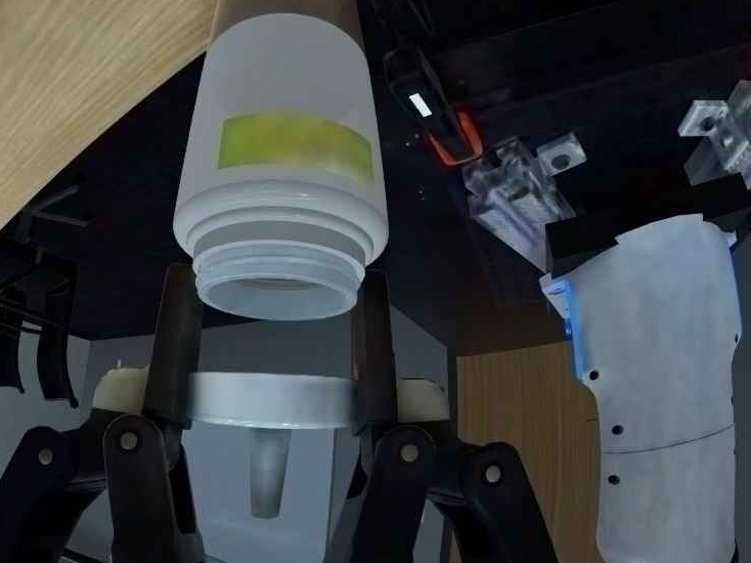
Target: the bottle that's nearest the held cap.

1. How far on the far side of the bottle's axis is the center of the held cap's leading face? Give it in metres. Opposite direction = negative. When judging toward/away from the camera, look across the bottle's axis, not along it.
0.015

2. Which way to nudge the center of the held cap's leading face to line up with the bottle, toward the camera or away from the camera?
toward

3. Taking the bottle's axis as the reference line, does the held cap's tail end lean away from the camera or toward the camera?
away

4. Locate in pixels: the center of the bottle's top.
(277,302)

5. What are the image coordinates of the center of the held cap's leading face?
(273,379)

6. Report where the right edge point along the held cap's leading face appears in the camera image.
(356,381)

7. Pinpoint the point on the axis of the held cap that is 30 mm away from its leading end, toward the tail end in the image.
(265,502)

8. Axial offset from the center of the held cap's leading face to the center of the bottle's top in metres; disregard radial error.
0.015 m

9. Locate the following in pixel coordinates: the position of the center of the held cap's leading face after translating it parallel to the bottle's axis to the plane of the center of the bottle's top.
(276,319)

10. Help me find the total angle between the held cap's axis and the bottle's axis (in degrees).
2°
